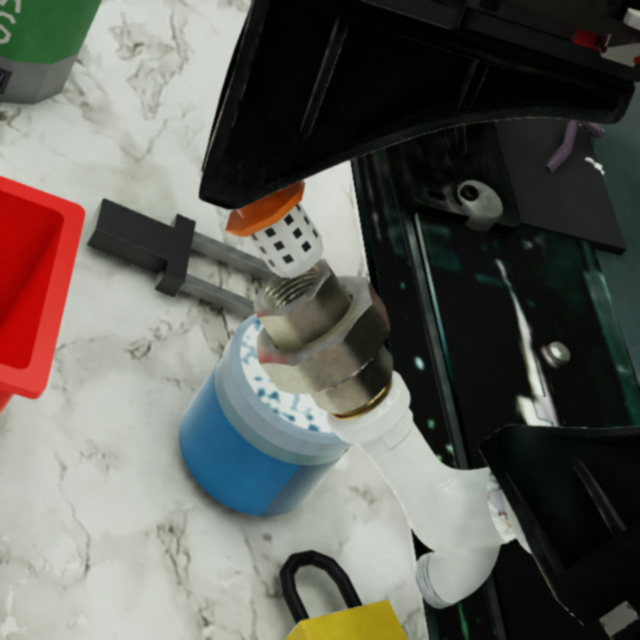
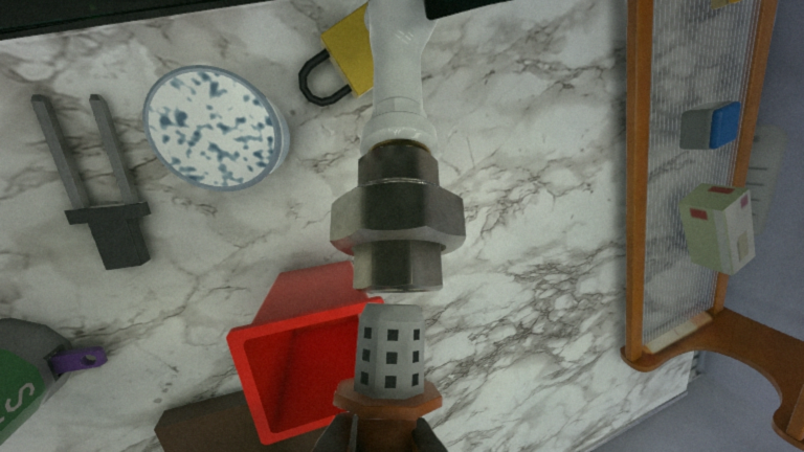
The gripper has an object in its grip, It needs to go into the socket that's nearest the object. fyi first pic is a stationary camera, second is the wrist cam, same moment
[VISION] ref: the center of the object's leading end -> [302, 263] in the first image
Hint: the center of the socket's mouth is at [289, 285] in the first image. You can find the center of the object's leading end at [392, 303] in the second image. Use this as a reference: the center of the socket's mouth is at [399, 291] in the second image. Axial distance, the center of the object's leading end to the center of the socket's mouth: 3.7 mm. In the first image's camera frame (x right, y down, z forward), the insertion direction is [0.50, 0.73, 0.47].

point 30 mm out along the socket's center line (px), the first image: [238, 209]
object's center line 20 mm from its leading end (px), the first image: [268, 211]
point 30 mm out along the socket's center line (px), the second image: [401, 404]
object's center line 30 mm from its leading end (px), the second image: [385, 431]
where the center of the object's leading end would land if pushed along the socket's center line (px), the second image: [392, 290]
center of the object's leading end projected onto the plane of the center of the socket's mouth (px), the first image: [309, 272]
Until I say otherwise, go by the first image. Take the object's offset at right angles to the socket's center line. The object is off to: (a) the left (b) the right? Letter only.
b
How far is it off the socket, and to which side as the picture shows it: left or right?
7 mm to the right
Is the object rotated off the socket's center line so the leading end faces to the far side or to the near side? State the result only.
near side
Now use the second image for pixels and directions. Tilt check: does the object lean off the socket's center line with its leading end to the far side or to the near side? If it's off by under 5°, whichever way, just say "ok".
ok
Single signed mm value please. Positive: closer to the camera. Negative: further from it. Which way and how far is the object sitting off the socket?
7
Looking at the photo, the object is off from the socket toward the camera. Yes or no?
Yes
